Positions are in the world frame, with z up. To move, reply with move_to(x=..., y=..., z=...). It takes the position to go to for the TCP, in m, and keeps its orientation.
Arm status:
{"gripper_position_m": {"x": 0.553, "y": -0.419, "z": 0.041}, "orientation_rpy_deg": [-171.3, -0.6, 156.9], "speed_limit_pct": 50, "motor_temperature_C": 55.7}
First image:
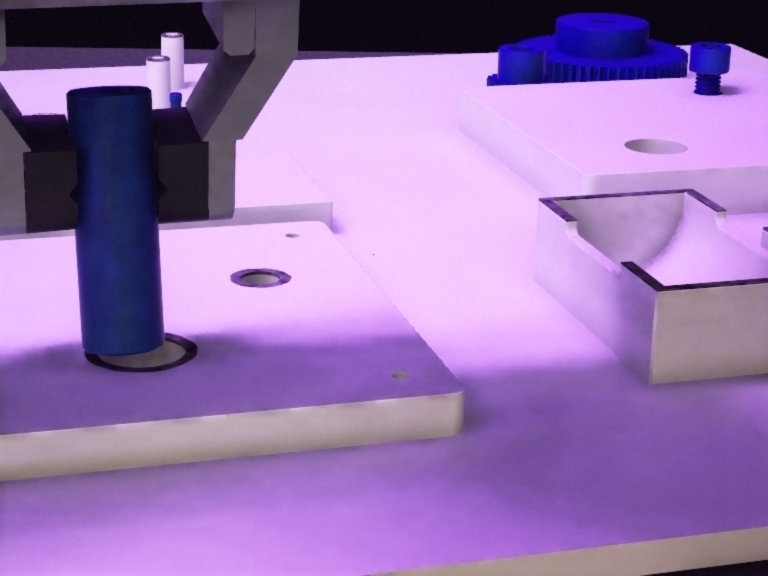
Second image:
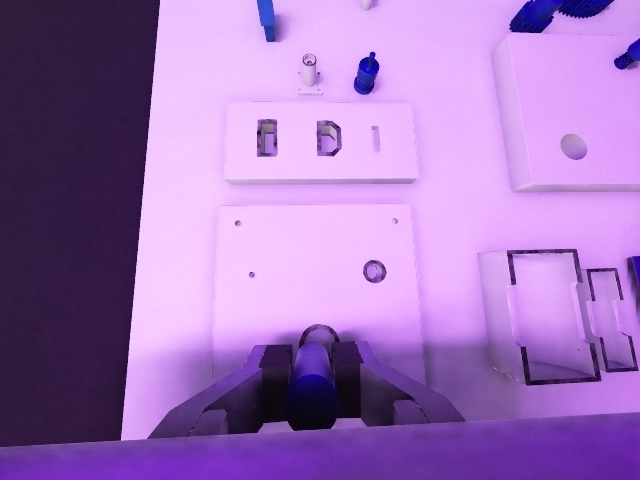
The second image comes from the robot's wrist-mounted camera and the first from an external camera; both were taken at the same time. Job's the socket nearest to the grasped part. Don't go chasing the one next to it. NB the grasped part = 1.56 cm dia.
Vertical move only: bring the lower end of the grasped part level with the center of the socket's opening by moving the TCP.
move_to(x=0.553, y=-0.419, z=0.038)
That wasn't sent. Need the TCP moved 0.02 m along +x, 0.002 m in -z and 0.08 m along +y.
move_to(x=0.573, y=-0.339, z=0.039)
